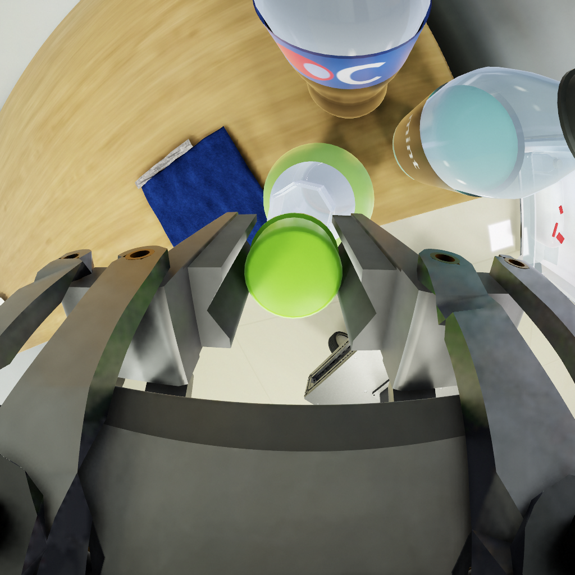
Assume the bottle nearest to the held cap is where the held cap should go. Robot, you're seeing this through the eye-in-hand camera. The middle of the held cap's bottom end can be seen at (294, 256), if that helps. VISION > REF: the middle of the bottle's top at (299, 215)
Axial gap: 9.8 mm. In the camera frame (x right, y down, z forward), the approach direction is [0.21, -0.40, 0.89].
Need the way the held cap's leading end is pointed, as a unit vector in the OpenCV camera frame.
[0.04, -0.37, 0.93]
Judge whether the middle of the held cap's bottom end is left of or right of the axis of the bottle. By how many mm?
0.2 mm left
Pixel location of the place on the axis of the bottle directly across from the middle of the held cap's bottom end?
(295, 220)
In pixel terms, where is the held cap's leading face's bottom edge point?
(293, 297)
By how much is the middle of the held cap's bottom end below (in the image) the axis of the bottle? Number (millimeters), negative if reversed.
+13.7
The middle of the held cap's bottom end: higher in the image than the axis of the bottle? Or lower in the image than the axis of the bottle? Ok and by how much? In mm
13.7 mm lower
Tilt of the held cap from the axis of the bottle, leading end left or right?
Left
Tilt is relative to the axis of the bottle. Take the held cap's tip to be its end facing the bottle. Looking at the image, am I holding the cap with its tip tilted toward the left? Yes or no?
Yes
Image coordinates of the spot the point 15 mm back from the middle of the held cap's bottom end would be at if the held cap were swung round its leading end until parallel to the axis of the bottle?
(285, 270)
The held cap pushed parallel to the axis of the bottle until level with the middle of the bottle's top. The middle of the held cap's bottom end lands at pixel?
(298, 249)
